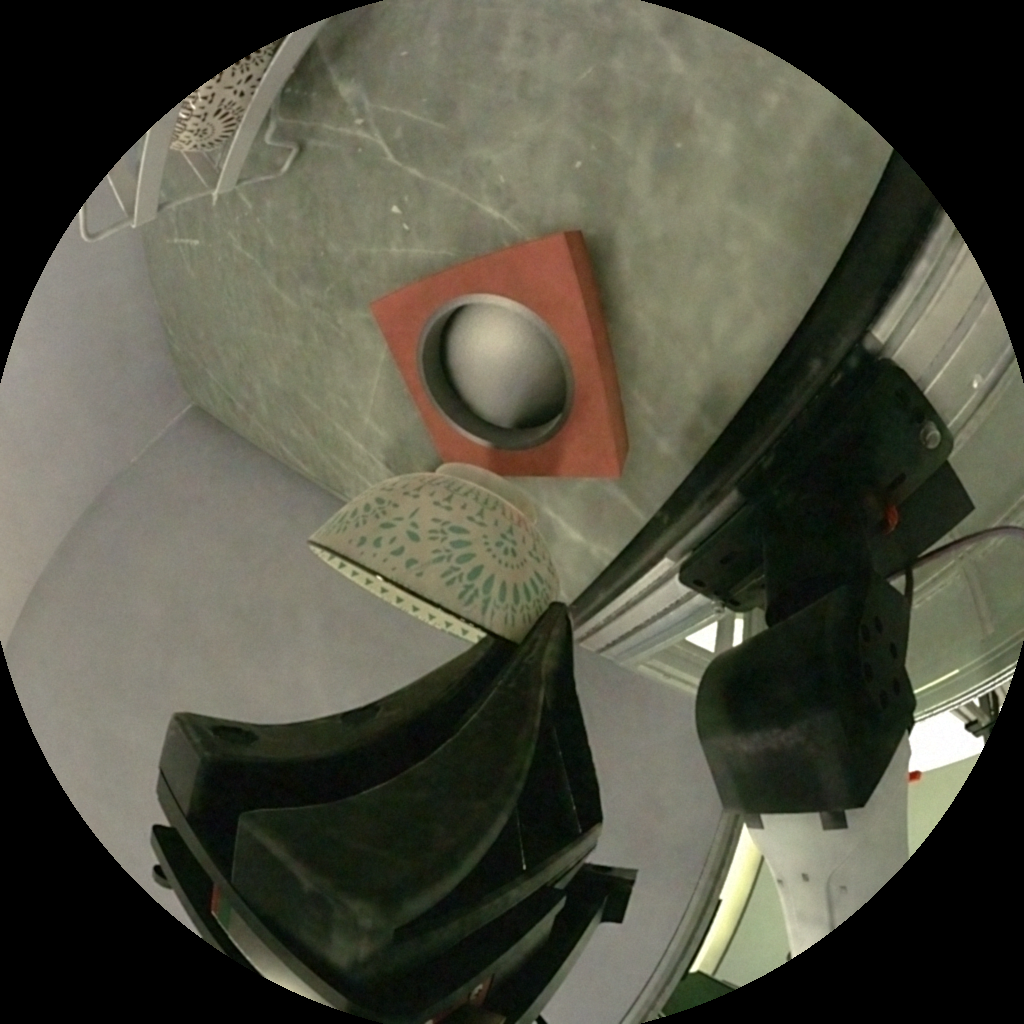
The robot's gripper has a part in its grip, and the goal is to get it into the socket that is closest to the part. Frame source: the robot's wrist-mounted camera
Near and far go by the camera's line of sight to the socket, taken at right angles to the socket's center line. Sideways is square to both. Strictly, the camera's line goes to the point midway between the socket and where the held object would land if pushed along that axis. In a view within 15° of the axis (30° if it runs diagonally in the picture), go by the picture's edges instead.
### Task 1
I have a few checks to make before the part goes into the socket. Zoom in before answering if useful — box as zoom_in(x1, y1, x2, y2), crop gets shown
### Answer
zoom_in(280, 230, 730, 680)
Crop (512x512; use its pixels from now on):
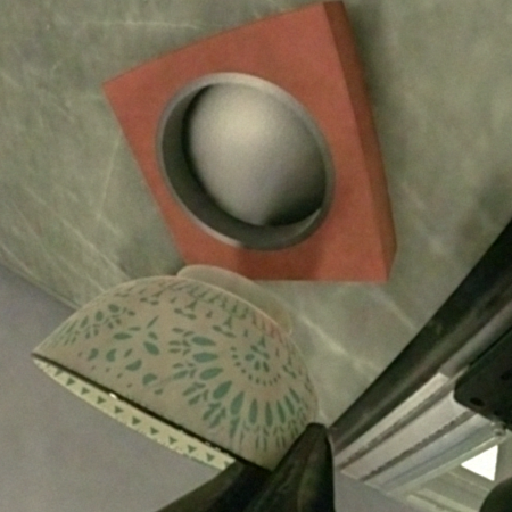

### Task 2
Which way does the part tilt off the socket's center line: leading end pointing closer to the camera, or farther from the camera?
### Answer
closer

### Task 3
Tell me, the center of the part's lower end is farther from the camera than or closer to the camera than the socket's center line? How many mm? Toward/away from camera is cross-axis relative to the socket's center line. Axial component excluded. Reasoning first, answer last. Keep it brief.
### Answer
Leading end at [234, 304], socket at [237, 169]
Gap along the axis ≈ 41.0 mm
Pushed straight in, it lands at [271, 248]
Its miss has a component of 39.7 px farther from the camera
Scale that way ≈ 1.65 px/mm
Offset = 39.7 / 1.65 = 24.1 mm
So: farther, 24.1 mm

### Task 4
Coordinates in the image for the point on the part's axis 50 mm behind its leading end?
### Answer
[179, 410]

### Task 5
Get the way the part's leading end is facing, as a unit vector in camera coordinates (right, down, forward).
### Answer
[0.39, -0.82, 0.41]

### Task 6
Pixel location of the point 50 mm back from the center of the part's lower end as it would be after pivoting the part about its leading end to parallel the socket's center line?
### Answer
[172, 397]

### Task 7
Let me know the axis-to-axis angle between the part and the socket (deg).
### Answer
14°
